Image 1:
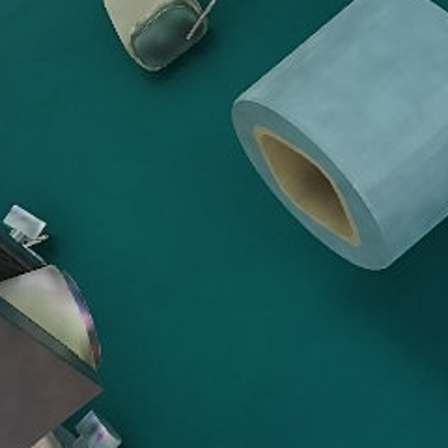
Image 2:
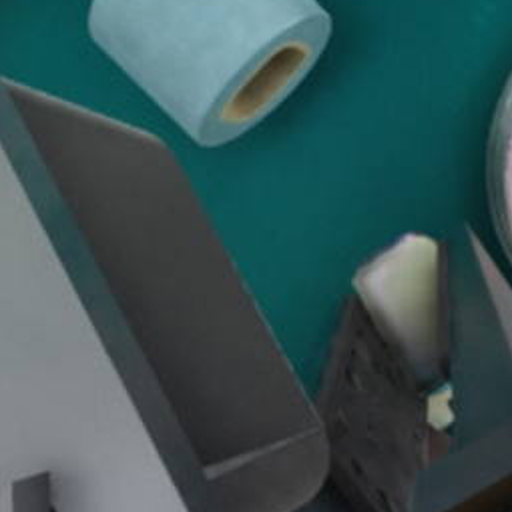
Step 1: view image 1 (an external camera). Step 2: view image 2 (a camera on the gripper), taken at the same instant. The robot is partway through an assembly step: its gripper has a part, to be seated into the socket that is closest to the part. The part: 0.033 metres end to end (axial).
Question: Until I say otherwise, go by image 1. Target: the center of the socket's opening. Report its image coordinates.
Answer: (306, 186)

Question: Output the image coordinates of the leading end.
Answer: (85, 317)

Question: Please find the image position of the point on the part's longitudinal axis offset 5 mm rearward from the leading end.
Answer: (53, 329)

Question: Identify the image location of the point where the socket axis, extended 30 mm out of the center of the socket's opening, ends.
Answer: (151, 317)

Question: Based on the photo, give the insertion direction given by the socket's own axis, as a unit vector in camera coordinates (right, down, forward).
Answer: [0.77, -0.64, 0.06]

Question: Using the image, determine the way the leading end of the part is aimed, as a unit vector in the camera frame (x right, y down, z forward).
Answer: [0.94, -0.34, 0.09]

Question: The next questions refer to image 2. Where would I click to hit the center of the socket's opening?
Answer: (267, 82)

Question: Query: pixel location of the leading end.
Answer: (390, 252)

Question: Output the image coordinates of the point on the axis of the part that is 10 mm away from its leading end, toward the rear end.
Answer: (418, 300)

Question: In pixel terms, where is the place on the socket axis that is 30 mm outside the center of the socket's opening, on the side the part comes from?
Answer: (385, 201)

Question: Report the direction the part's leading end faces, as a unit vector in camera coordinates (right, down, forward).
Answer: [-0.50, -0.84, 0.22]

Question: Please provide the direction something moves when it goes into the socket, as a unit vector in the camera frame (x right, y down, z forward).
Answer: [-0.71, -0.71, -0.03]

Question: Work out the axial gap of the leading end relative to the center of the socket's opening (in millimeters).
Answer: 37

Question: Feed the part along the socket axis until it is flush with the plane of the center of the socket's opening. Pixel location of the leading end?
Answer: (240, 103)

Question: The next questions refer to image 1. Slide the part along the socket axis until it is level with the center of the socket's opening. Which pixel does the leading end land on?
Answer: (276, 156)

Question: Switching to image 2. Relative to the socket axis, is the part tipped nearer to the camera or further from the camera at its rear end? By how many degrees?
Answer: 14.4° nearer

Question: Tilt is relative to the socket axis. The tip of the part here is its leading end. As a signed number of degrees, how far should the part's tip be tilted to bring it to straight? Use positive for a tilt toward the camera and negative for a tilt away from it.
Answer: +14.4°

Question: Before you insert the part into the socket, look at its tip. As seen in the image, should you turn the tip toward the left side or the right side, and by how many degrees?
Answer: The left side, 14.3 degrees

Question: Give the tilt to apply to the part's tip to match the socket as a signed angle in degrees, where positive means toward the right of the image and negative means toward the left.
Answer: -14.3°

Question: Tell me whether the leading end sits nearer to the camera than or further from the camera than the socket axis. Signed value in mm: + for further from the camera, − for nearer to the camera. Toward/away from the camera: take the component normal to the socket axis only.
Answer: -2

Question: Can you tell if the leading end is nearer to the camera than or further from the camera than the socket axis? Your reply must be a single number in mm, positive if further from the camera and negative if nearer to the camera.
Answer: -2

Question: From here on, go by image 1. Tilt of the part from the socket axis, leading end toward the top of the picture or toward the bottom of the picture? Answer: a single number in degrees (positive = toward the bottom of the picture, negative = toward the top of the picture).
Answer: 19.8

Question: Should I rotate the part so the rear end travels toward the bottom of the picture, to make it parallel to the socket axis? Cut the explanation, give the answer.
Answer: Yes

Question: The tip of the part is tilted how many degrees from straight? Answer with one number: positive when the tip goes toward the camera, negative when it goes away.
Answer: -4.4°

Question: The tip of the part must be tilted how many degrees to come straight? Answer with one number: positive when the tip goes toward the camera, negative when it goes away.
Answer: +4.4°
